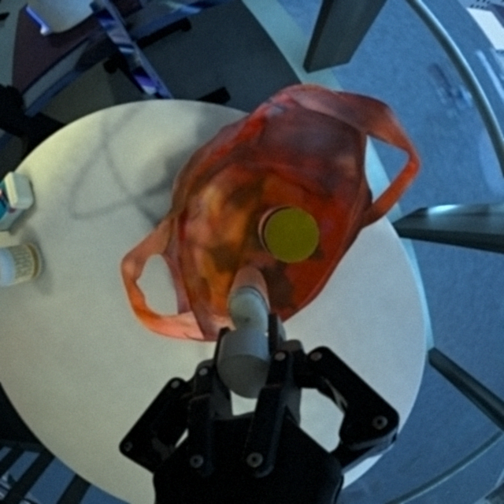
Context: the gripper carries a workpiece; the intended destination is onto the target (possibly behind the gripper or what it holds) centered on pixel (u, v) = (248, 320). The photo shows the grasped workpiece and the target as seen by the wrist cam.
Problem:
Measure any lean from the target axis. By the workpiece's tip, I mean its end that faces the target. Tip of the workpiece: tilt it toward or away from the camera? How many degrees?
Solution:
Away, 16.4°
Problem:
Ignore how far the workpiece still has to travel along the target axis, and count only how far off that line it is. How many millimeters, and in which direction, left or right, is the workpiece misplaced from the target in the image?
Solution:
2.5 mm, right
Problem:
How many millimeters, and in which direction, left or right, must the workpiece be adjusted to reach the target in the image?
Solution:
2.5 mm, left
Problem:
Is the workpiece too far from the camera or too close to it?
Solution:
Too far from the camera, by 8.3 mm.
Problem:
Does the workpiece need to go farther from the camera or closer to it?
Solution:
Closer to the camera, by 8.3 mm.
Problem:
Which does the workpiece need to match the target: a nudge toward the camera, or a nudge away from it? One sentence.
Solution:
It needs a nudge toward the camera.
